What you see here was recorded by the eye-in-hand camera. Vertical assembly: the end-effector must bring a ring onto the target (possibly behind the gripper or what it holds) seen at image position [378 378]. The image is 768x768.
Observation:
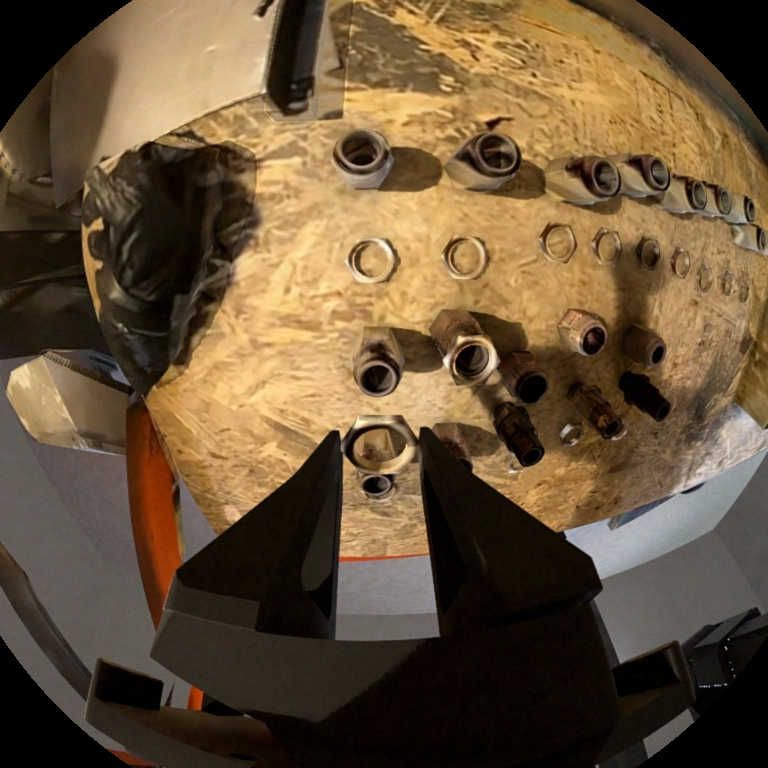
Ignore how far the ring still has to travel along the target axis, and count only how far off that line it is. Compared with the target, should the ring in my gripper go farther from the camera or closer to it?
It should go closer to the camera.
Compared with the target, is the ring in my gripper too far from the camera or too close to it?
It's too far from the camera.
